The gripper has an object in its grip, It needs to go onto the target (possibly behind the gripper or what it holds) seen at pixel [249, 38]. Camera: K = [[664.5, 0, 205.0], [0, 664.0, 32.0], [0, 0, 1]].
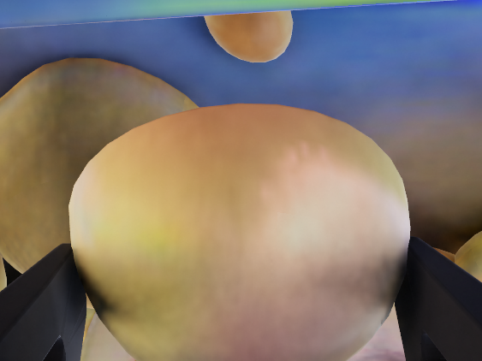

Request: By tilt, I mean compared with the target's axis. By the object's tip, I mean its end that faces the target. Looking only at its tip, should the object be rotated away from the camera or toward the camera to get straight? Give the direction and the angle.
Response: Away from the camera, 4°
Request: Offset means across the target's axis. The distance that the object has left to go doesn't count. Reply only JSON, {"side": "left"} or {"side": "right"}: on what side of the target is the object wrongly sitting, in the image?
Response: {"side": "left"}
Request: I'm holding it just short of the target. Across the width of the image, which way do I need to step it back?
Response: To the right.
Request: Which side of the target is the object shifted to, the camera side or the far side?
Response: The far side, 8.1 mm.
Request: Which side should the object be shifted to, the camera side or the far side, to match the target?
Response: The camera side, 8.1 mm.
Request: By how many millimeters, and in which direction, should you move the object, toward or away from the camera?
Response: 8.1 mm toward the camera
